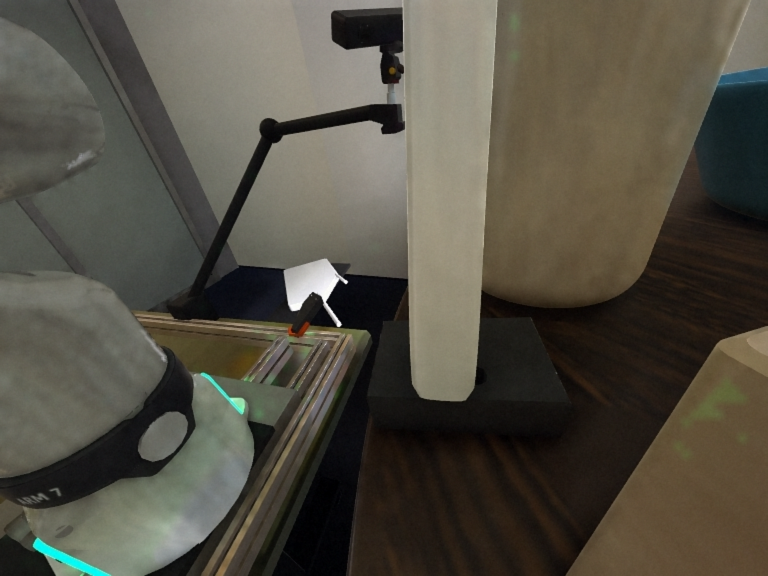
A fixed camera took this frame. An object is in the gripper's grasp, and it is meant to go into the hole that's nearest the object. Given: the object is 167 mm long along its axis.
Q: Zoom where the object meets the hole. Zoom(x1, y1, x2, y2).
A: zoom(220, 180, 580, 540)
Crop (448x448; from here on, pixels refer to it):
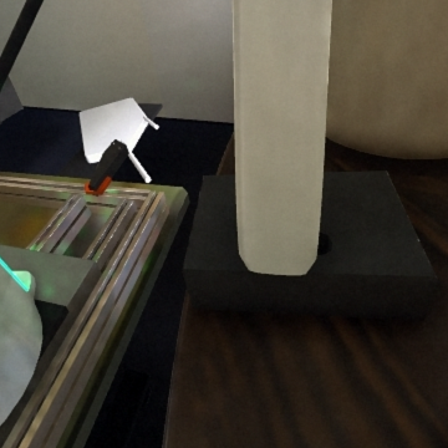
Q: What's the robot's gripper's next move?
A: Tilt the object's top 3° left and 3° away from the camera, pivoting on its leading end. Move the object 2 mm right and 8 mm away from the camera. Then guide it straight in.
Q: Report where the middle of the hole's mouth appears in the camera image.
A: [285, 241]
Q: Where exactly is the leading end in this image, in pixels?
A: [276, 268]
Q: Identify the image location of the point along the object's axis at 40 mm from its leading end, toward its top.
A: [279, 99]
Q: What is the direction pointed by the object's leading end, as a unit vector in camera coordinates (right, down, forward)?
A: [0.11, 0.81, 0.57]
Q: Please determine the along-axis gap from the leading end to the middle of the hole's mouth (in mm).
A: 1 mm
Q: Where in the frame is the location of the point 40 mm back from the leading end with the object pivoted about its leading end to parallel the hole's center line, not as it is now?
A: [265, 93]
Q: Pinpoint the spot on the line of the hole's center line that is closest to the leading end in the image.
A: [285, 237]
